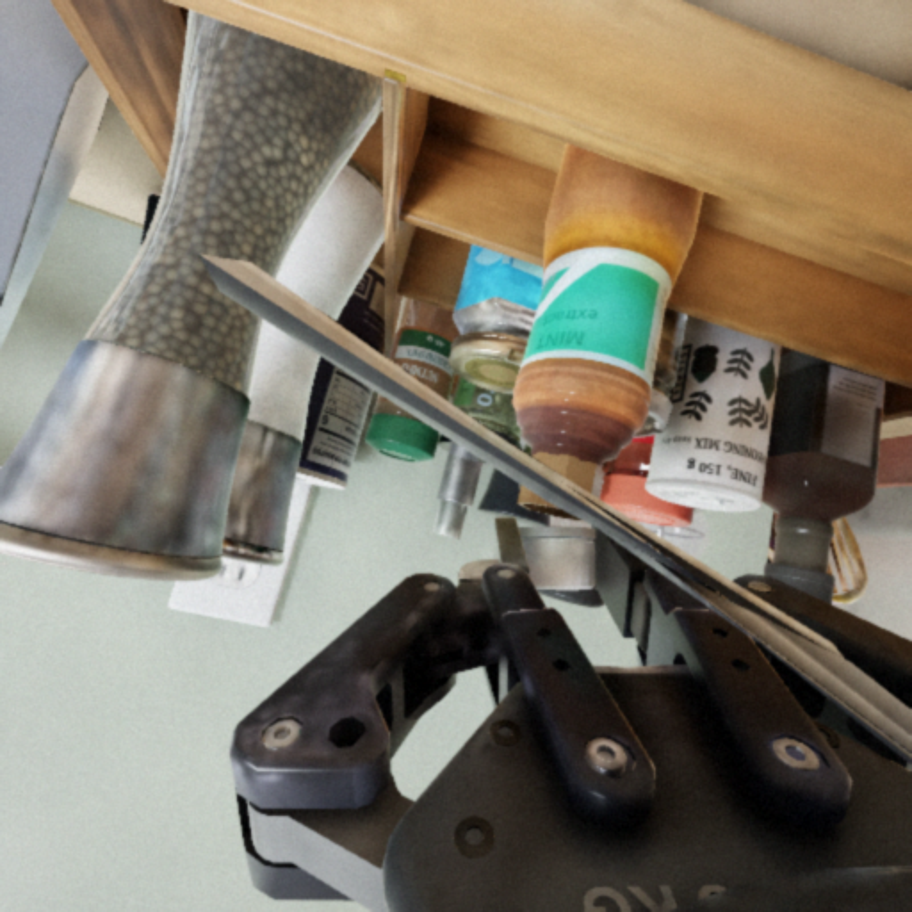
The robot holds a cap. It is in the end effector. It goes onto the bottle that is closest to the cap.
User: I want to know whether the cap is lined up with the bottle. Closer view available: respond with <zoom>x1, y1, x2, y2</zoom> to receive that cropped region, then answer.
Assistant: <zoom>420, 450, 600, 630</zoom>
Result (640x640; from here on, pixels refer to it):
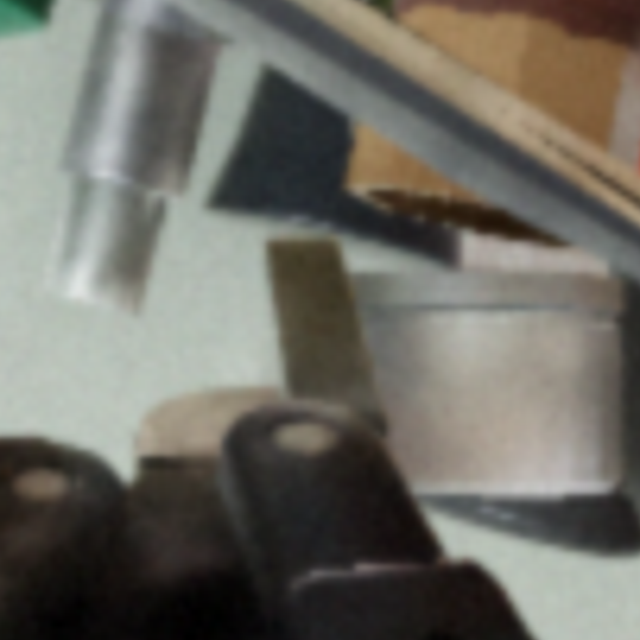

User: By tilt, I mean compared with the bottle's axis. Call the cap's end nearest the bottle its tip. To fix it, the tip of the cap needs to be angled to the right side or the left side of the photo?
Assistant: It needs to be angled to the right side.

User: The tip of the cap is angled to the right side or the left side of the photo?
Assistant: It is angled to the left side.

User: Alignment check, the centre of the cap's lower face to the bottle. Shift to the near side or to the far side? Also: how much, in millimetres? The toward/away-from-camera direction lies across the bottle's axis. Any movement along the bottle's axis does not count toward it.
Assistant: Unclear from this view: somewhere between 24.0 mm to the near side and 4.0 mm to the near side. A closer look or another angle would help.

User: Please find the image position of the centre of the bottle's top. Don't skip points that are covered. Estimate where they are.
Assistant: (479, 219)

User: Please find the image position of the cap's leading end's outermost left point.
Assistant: (307, 281)

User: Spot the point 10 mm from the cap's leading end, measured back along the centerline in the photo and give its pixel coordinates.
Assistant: (467, 386)

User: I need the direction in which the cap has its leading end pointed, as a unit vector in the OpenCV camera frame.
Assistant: [0.01, -0.97, 0.22]

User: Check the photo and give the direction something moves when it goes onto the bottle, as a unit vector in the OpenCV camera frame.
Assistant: [0.24, -0.95, 0.18]

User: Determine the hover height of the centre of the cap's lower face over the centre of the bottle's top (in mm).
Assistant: 4.6 mm

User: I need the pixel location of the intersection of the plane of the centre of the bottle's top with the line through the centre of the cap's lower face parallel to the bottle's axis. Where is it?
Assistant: (473, 234)
